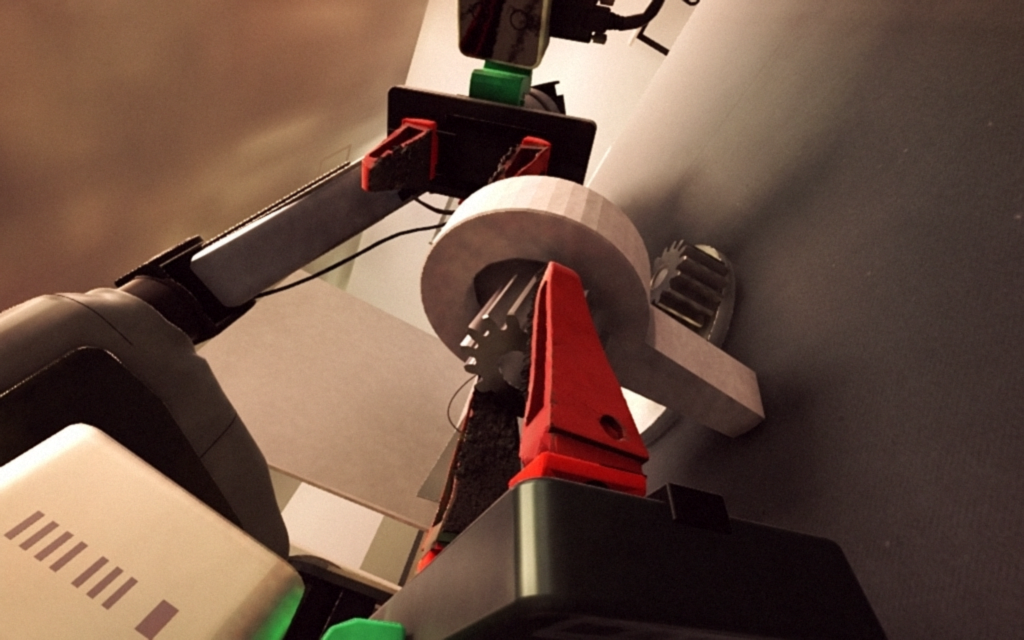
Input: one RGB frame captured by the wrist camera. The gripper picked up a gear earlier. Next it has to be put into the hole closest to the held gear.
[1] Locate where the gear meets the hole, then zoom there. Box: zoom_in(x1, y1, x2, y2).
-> zoom_in(330, 110, 690, 470)
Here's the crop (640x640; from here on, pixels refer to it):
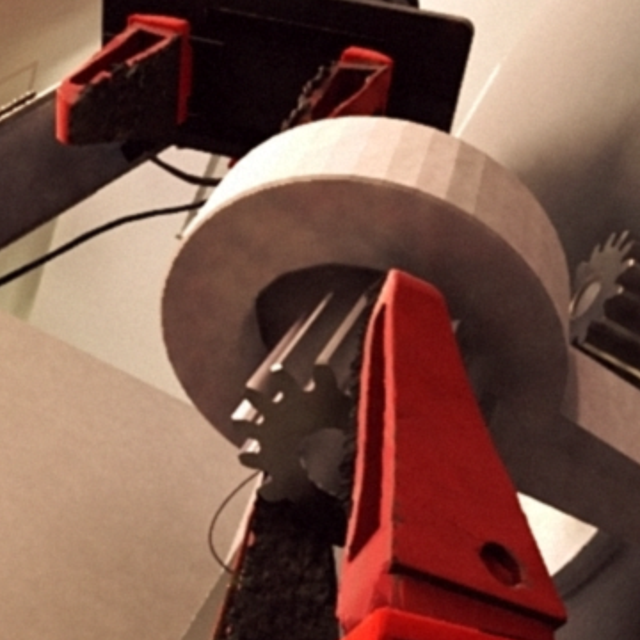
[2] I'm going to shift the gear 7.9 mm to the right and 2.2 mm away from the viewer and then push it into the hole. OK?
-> No. That move goes the wrong way. Tilt the gear's tail end 9° to the right and 2° away from the viewer, pivoting on its leading end. Move the gear 7.9 mm to the left and 2.2 mm away from the viewer. Then push it straight in.
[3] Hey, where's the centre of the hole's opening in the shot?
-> (352, 365)
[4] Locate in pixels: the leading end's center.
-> (389, 381)
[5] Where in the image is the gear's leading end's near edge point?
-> (419, 293)
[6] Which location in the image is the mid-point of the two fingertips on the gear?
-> (362, 400)
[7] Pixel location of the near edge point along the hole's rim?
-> (379, 269)
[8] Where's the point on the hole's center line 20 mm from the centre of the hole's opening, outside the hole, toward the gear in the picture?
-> (328, 435)
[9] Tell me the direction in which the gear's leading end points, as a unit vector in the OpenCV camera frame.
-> [0.38, -0.56, 0.74]
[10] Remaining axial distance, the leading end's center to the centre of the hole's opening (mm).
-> 3.8 mm
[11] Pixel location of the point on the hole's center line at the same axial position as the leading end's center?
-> (348, 377)
